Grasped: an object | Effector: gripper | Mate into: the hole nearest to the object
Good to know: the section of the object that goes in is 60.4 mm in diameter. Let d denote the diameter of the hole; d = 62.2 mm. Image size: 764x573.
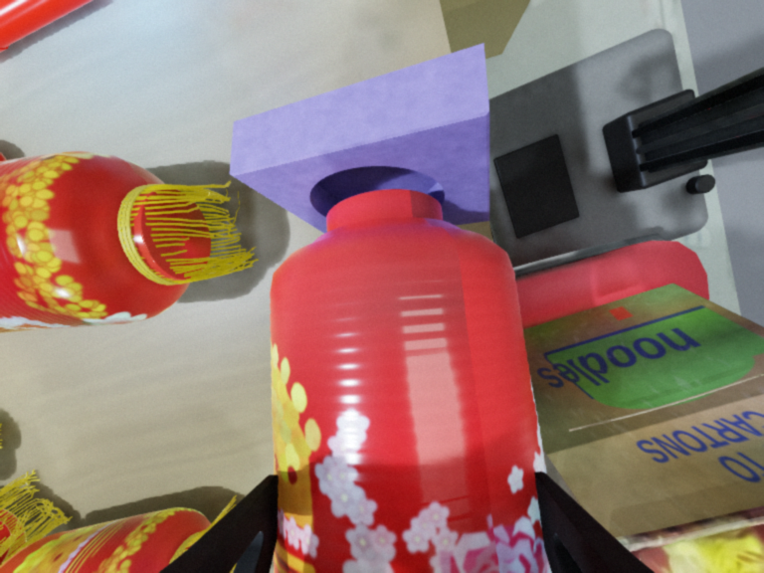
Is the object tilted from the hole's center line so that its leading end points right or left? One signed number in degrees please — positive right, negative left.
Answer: -4
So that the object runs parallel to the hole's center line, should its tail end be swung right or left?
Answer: Left
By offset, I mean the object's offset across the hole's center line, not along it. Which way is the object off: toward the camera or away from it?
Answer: Away from the camera, 7.8 mm.
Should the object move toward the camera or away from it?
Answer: toward
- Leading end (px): (384, 216)
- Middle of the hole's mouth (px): (377, 203)
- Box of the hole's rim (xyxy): [309, 166, 444, 227]
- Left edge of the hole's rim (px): (311, 204)
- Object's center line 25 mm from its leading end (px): (388, 265)
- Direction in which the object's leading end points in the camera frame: [-0.08, -0.98, 0.17]
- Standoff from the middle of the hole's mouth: 3.0 mm
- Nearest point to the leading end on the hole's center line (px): (377, 209)
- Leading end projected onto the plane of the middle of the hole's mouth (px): (384, 210)
